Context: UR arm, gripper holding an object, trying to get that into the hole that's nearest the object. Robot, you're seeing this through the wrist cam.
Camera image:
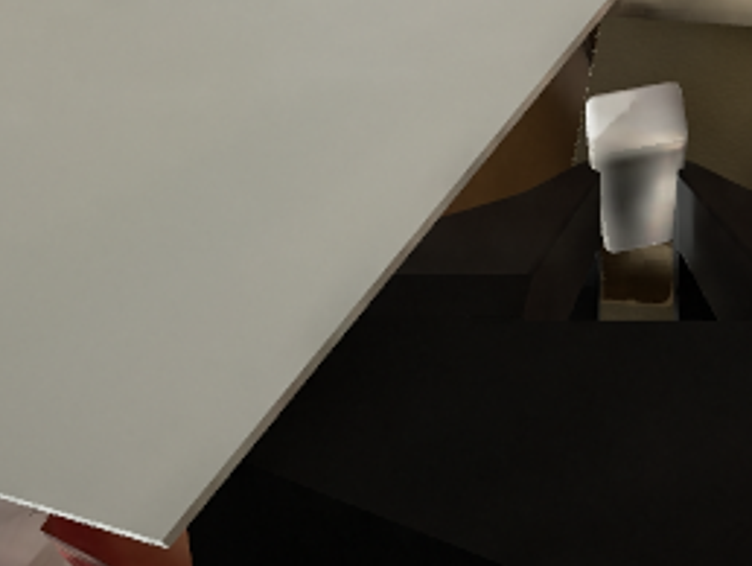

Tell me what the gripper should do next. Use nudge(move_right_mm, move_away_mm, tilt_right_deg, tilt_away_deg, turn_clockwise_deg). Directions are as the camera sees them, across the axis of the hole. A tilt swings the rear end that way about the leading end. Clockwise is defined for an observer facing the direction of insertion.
nudge(-0.2, 3.3, 0, 7, 12)

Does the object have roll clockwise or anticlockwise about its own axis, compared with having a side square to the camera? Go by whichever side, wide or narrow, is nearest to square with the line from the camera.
Anticlockwise
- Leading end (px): [633, 224]
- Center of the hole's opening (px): [633, 272]
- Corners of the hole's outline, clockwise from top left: [599, 240], [675, 246], [670, 305], [589, 298]
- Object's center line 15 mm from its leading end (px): [633, 167]
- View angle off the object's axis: 30°
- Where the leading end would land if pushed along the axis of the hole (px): [635, 290]
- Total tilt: 7°
